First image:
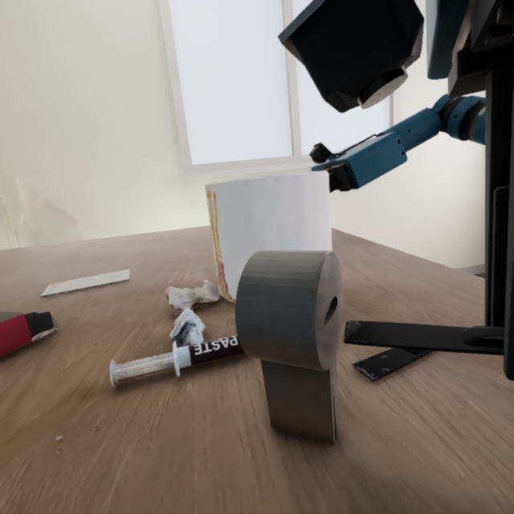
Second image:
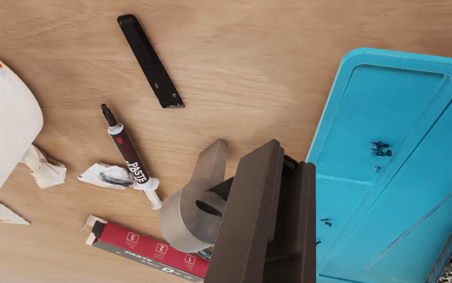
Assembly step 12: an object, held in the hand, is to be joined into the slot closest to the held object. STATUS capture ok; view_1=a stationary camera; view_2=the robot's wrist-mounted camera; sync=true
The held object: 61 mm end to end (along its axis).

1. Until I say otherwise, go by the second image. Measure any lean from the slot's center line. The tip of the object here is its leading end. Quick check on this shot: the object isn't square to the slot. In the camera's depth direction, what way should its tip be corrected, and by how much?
Toward the camera, 3°
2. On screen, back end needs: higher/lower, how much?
Higher, 3°
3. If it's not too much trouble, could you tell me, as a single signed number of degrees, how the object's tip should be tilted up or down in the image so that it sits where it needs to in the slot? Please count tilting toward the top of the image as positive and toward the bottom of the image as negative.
-3°
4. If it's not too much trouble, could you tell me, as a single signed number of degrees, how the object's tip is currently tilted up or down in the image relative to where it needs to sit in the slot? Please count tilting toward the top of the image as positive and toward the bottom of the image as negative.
+3°
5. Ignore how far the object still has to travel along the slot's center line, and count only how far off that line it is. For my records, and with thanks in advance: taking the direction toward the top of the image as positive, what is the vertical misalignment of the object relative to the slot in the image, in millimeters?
+4.2 mm
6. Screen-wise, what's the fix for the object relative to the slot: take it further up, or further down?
Take it further down on the screen.
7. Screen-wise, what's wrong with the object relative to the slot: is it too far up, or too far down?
It's too far up on the screen.
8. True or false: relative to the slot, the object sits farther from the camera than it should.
True
